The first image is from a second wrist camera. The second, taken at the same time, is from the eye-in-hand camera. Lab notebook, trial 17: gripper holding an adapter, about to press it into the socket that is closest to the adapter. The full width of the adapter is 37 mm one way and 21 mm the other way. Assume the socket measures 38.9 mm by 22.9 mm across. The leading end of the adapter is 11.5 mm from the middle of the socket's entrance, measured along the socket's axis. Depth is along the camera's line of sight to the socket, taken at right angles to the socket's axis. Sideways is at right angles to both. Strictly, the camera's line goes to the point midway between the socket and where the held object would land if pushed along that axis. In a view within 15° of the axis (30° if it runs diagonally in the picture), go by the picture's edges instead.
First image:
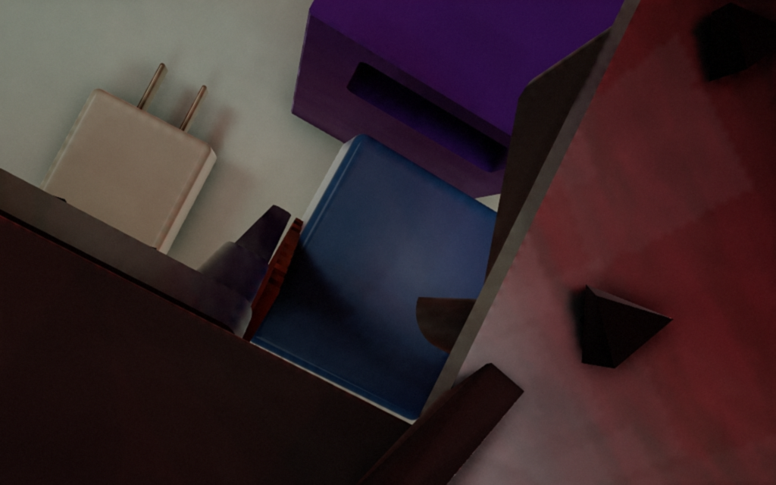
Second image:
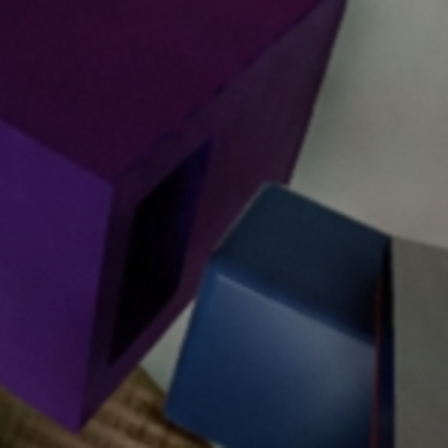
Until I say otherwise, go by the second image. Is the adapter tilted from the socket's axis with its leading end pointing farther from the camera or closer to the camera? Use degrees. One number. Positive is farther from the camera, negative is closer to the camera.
-3

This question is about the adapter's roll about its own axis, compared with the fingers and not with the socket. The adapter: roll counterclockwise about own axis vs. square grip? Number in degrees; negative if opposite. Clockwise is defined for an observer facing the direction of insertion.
-2

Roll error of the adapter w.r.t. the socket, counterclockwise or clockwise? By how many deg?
2° clockwise

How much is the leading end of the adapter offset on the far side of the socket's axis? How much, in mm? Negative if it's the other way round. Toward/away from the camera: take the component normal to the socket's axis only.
-8

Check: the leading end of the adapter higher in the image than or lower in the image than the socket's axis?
lower

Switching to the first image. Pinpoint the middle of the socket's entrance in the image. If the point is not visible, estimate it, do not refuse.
(432, 123)

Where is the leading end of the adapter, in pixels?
(433, 177)

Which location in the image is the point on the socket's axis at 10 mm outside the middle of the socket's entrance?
(410, 163)

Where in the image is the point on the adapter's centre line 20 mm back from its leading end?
(386, 263)

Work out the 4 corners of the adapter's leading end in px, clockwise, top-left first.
(350, 136), (366, 125), (525, 222), (488, 218)

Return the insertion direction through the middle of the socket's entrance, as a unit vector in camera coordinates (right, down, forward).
[0.46, -0.88, 0.08]

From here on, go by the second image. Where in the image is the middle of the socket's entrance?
(158, 256)

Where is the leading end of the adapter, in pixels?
(204, 298)

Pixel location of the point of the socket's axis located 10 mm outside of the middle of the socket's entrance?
(212, 286)

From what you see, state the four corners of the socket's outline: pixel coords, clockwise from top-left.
(135, 206), (216, 130), (176, 293), (106, 371)

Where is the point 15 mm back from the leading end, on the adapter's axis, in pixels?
(295, 343)

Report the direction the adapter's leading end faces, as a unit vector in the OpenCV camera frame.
[-0.89, -0.39, 0.23]

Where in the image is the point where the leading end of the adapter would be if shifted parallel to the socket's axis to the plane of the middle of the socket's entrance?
(139, 261)

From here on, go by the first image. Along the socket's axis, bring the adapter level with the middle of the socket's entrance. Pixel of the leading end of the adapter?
(459, 127)

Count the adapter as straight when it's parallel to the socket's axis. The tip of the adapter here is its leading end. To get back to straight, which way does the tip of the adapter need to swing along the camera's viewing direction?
Away from the camera
